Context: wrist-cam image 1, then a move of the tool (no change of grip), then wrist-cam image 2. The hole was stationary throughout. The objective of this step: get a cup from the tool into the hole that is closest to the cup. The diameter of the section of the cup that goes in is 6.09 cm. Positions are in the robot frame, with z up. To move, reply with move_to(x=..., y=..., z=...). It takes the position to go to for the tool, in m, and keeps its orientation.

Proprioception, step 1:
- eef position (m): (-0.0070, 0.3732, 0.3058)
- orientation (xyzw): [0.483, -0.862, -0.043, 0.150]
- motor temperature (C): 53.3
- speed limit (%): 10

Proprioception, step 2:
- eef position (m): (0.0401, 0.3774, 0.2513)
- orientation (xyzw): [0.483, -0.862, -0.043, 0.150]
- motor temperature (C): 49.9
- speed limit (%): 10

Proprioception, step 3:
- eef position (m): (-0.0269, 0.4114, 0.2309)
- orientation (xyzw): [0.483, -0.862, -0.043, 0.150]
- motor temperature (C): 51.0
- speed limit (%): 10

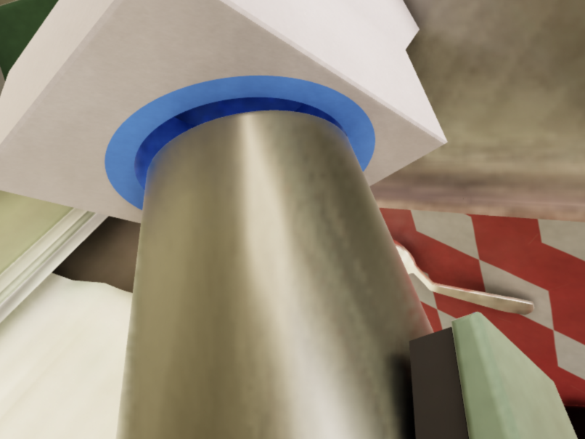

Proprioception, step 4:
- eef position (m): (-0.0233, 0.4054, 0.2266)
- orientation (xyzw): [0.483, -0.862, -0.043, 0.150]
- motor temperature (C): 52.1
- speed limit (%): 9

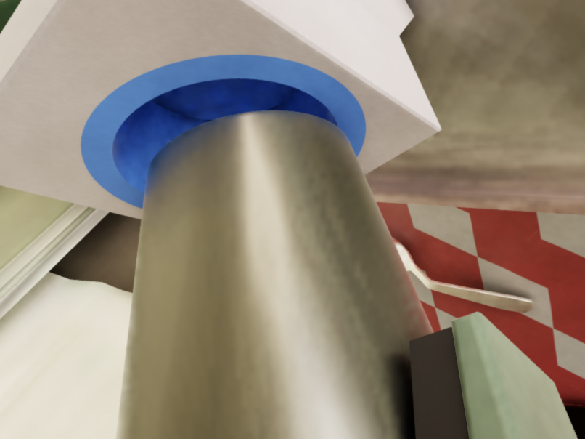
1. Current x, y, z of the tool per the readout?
(-0.0233, 0.4054, 0.2266)
